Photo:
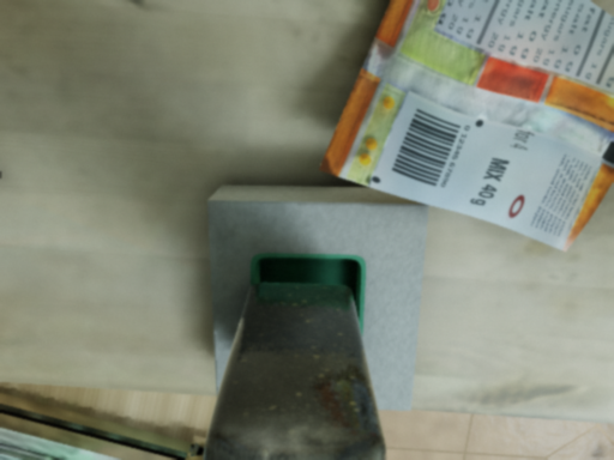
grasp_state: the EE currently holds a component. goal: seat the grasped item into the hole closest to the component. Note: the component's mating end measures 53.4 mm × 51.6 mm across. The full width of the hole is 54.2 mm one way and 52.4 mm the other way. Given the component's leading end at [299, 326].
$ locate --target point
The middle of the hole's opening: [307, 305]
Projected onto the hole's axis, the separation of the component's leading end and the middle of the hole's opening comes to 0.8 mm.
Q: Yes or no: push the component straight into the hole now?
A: No. Shift the component 0.34 cm right and 1.22 cm to the near side. Then push it straight in.

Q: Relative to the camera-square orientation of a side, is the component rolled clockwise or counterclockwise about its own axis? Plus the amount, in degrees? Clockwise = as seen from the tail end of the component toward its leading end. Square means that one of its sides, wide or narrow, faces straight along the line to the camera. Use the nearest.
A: 0.4° counterclockwise
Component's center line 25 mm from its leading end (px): [298, 352]
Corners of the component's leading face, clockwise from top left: [249, 280], [352, 283], [347, 370], [250, 367]
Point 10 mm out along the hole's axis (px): [307, 314]
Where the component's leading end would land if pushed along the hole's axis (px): [299, 326]
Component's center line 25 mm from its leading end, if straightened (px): [298, 351]
